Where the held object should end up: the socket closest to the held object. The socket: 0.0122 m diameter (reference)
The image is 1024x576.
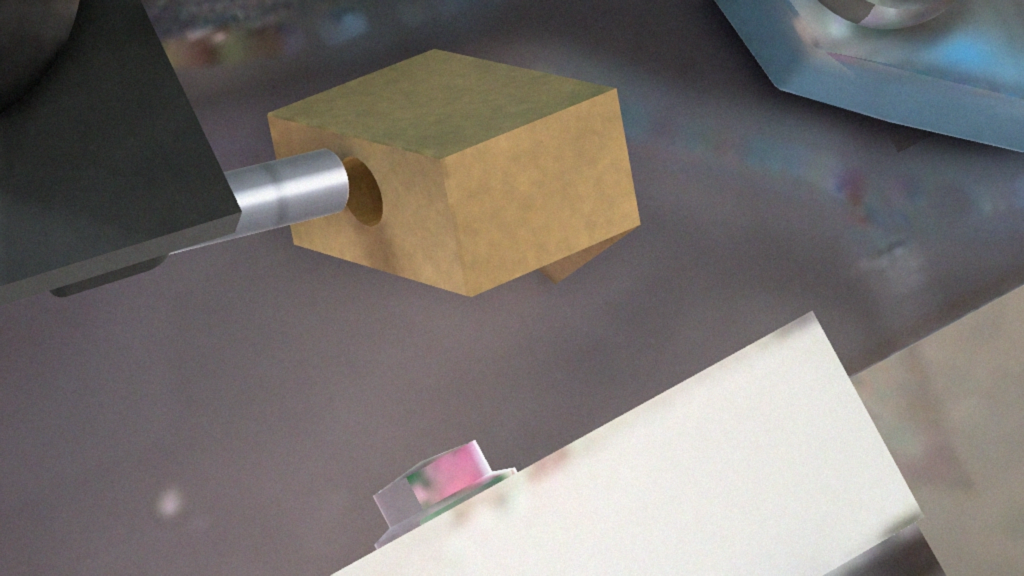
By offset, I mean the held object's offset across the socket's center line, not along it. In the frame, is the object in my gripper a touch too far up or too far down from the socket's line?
up
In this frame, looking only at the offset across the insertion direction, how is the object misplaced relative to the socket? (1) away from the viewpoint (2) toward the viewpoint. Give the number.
1
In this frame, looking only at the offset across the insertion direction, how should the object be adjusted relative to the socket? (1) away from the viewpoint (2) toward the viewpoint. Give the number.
2
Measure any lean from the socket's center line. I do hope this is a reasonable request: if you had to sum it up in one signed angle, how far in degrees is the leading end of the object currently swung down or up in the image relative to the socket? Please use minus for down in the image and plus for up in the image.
-7°
